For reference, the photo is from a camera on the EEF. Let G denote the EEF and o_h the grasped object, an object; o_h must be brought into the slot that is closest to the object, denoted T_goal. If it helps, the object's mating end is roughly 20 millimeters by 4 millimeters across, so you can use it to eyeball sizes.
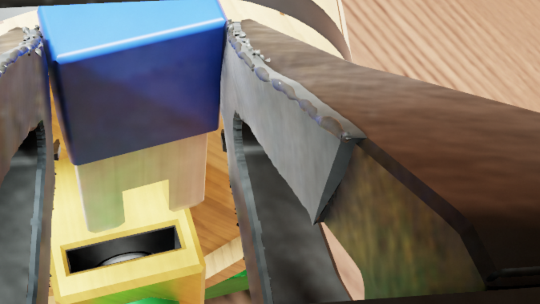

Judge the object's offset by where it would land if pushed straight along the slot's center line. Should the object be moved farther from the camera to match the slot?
Yes
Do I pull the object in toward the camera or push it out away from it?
Push it out away from the camera, 2.2 mm.
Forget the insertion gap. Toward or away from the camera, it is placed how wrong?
Too much toward the camera
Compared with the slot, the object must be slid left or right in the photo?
Left
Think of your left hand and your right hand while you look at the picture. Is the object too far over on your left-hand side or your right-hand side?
It's too far over on the right-hand side.
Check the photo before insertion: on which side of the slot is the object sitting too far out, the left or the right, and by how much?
The right, 4.3 mm
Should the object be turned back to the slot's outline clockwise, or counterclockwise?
clockwise
